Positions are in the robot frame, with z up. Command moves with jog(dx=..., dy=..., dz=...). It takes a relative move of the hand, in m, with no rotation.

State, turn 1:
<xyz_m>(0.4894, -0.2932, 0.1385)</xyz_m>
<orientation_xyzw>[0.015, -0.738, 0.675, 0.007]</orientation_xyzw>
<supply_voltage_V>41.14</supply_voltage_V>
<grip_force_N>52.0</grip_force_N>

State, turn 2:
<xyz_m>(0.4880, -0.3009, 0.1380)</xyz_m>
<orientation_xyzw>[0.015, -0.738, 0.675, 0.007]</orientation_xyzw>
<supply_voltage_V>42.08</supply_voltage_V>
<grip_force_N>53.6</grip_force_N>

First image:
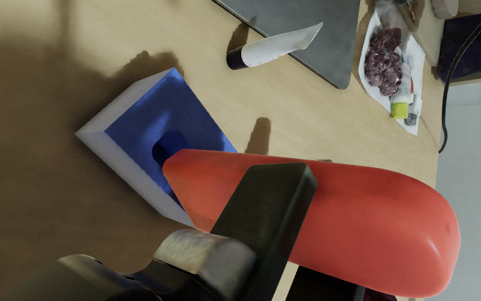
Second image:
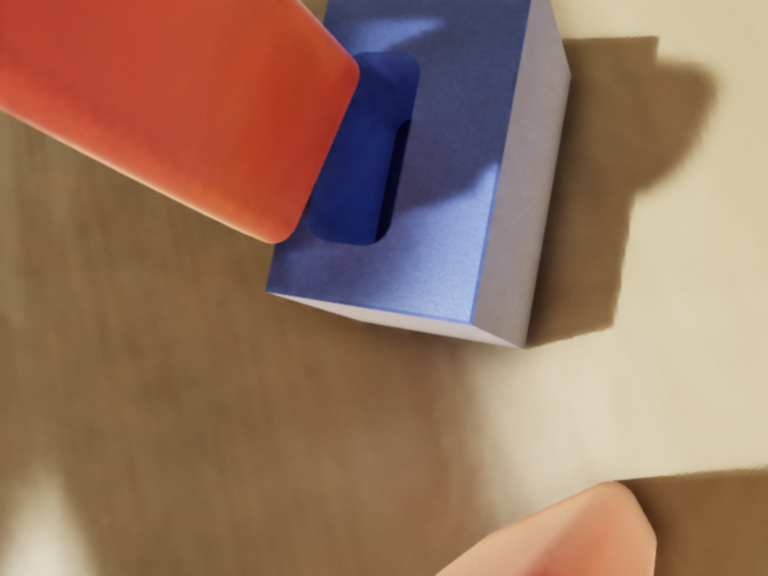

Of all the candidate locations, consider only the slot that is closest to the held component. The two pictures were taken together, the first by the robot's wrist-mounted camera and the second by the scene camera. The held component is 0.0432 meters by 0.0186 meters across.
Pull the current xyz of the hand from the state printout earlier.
(0.4880, -0.3009, 0.1380)

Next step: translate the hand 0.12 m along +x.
jog(dx=0.1200, dy=0.0000, dz=0.0000)
